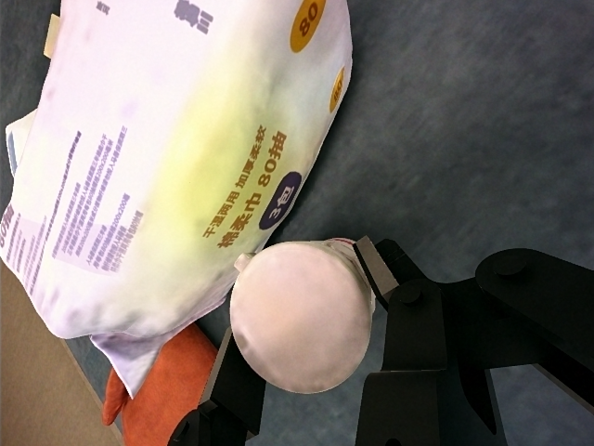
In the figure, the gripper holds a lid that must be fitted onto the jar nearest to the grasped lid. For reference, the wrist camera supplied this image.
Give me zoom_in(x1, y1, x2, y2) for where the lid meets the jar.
zoom_in(210, 200, 440, 430)
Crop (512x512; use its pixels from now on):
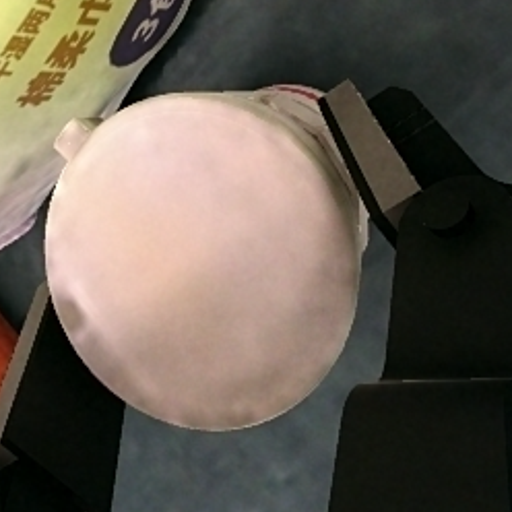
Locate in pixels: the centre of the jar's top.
(238, 214)
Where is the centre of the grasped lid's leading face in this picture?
(210, 237)
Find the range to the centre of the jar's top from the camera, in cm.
12.5 cm
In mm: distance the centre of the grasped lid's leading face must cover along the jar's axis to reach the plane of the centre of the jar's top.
18 mm
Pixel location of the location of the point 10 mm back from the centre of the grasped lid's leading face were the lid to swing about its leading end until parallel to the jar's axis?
(186, 258)
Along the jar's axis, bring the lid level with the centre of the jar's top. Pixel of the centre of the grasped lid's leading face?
(243, 207)
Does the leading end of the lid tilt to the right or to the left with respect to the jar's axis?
left
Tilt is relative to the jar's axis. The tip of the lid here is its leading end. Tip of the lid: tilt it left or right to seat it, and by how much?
Right by 6°
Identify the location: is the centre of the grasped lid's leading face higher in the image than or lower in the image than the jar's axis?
higher
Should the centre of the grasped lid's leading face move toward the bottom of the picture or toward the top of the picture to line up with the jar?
down
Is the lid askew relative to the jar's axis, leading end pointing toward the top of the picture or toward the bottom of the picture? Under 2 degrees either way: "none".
down
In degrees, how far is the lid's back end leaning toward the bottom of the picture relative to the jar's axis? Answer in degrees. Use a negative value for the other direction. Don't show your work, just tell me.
-6
